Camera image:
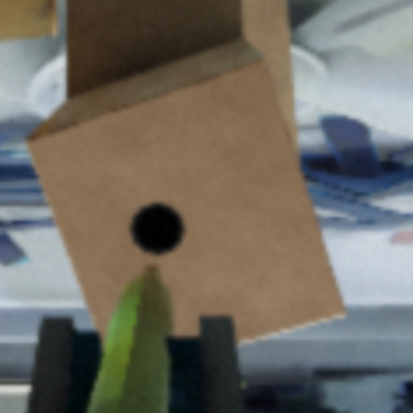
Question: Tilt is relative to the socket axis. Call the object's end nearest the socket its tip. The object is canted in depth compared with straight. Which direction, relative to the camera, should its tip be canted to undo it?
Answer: Toward the camera
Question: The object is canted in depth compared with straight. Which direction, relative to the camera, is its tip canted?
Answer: Away from the camera
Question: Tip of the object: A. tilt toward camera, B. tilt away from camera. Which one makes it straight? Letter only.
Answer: A
